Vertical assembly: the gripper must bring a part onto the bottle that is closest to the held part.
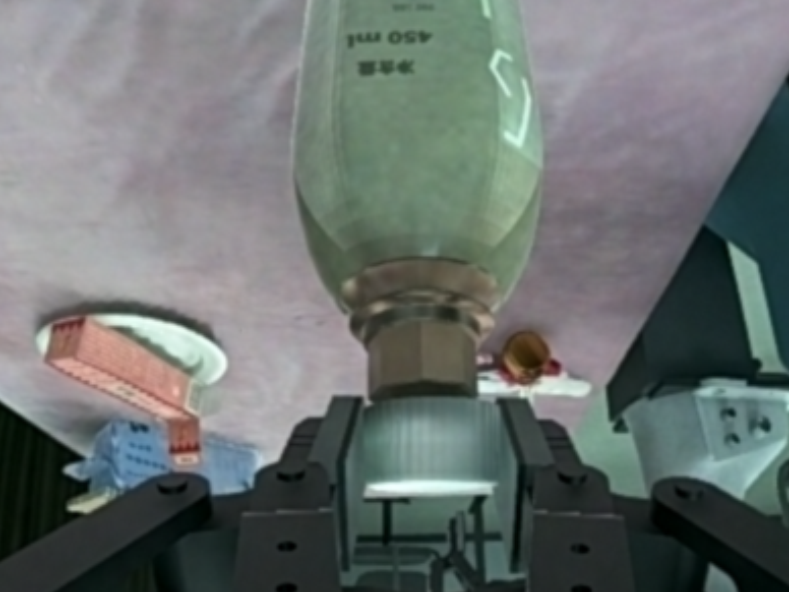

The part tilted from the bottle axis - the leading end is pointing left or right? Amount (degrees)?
0.6° right
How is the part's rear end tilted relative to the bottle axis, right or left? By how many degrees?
0.6° left
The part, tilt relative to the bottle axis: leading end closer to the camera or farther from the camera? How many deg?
8.7° closer
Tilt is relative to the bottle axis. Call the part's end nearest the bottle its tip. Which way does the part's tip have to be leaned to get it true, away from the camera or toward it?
Away
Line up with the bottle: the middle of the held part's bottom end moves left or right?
left
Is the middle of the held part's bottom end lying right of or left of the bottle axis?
right
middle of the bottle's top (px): x=423, y=398
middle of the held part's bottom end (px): x=431, y=409
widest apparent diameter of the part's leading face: 137 px
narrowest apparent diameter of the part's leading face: 24 px
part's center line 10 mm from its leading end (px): x=432, y=456
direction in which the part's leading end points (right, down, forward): [-0.01, -0.97, 0.23]
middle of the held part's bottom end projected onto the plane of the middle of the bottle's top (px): x=431, y=397
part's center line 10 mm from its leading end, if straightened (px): x=432, y=455
